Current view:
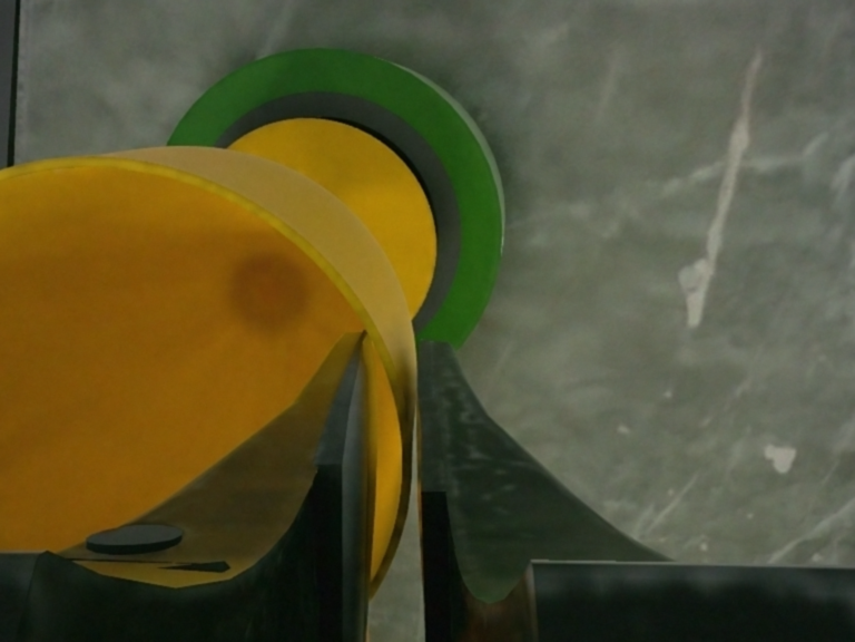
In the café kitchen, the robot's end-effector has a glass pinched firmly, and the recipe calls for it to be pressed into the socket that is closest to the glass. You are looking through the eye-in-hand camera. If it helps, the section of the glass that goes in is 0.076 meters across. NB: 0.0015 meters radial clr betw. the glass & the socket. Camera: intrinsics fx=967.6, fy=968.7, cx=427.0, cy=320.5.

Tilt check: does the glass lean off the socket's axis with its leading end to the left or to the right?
Left
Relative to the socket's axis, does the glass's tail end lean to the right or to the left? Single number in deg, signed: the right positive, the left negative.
2
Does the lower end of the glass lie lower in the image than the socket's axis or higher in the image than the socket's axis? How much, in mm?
1.4 mm higher
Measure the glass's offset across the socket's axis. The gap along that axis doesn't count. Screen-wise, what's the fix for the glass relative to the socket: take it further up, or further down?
Take it further down on the screen.
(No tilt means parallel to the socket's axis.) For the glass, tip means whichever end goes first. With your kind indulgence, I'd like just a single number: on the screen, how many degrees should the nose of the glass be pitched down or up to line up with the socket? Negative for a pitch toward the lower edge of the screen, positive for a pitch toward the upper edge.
-2°
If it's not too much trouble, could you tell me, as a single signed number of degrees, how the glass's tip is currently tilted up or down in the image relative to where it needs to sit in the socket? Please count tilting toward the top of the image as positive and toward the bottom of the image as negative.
+2°
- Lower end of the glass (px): (311, 245)
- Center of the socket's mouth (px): (322, 234)
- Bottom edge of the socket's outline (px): (325, 345)
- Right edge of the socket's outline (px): (437, 235)
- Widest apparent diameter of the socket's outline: 232 px
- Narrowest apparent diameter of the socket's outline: 222 px
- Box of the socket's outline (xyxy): [210, 116, 437, 345]
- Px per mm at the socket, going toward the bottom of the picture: 2.9
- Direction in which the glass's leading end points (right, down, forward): [0.05, -0.25, 0.97]
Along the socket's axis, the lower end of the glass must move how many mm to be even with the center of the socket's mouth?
Hard to tell when looking along the axis: roughly 25 to 60 mm. A side view would settle it.
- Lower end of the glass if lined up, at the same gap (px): (298, 249)
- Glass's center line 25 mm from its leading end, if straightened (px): (293, 258)
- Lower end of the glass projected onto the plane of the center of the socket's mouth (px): (334, 230)
